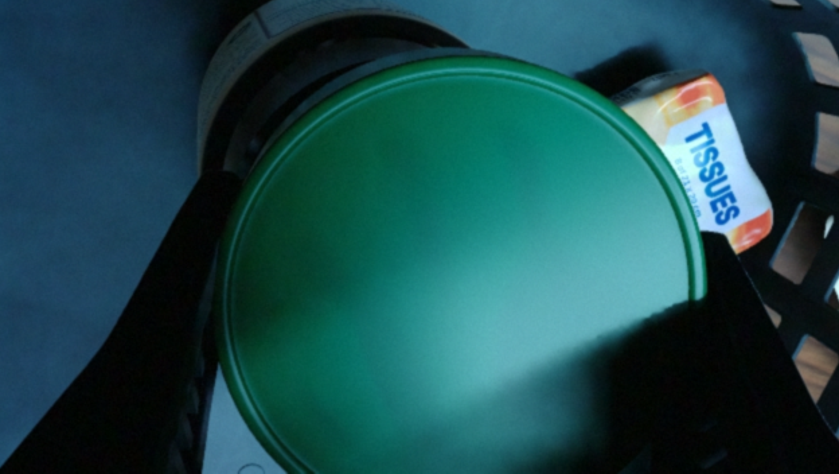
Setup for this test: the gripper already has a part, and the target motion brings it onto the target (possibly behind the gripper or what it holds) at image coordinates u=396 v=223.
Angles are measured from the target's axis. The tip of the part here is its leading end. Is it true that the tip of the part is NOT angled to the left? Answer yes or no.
yes

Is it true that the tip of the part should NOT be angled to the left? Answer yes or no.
no

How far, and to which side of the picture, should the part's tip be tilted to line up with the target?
9.1° to the left

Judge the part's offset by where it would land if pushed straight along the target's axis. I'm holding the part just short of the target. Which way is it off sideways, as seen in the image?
Right.

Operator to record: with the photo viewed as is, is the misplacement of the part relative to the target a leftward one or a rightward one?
Rightward

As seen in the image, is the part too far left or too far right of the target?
Too far right

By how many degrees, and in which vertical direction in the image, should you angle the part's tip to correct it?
8.5° up
